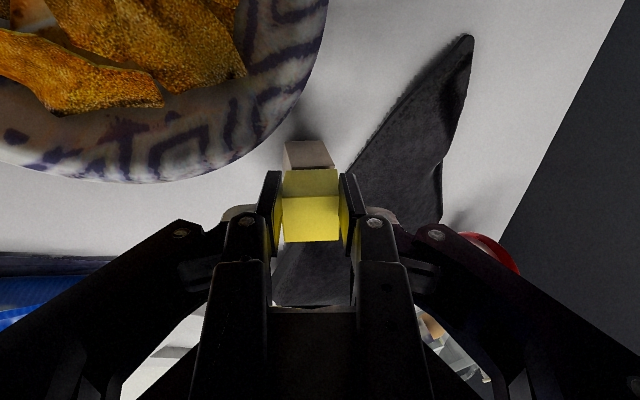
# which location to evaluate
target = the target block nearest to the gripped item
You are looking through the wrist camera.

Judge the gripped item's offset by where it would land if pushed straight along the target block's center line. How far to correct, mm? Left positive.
-2.3 mm

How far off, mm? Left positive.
2.3 mm

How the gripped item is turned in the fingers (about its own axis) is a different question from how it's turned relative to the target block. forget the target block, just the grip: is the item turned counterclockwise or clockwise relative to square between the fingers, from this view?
counterclockwise

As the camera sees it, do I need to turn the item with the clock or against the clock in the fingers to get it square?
with

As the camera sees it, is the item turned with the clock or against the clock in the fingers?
against

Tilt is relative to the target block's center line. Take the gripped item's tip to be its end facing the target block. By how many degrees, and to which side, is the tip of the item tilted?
11° to the right

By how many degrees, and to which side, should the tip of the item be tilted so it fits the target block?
11° to the left

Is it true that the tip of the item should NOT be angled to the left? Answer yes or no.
no

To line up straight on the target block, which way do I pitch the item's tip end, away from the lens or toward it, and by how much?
Toward the lens, 15°

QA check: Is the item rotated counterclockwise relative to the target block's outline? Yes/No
Yes

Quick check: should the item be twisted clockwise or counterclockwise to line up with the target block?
clockwise
